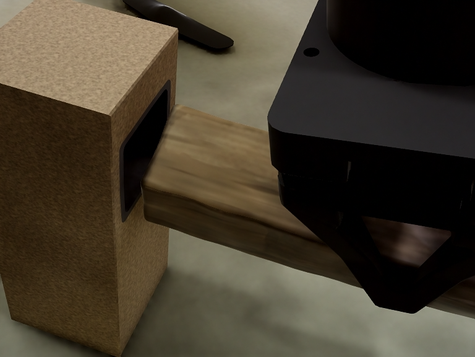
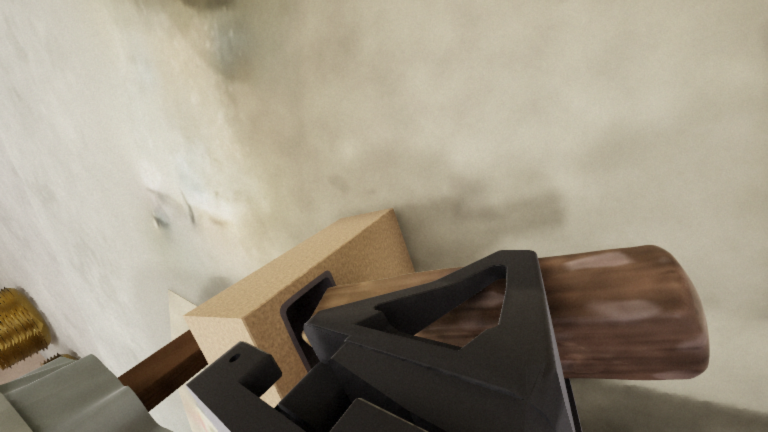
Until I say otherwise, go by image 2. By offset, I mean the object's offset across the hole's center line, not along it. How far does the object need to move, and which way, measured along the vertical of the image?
3.5 mm toward the top

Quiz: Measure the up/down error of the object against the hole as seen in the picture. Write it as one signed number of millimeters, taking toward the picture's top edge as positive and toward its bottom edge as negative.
-3.5 mm

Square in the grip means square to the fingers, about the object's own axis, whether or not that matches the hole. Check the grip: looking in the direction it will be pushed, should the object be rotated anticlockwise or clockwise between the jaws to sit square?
It should be rotated clockwise between the jaws.

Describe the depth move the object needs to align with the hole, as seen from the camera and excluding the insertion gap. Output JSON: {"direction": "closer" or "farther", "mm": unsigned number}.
{"direction": "closer", "mm": 2.7}

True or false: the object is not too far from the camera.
False

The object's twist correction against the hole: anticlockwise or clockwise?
The twist correction is clockwise.

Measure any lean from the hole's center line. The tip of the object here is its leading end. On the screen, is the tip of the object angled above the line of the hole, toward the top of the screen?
No

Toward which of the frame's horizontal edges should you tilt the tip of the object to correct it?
Toward the top edge
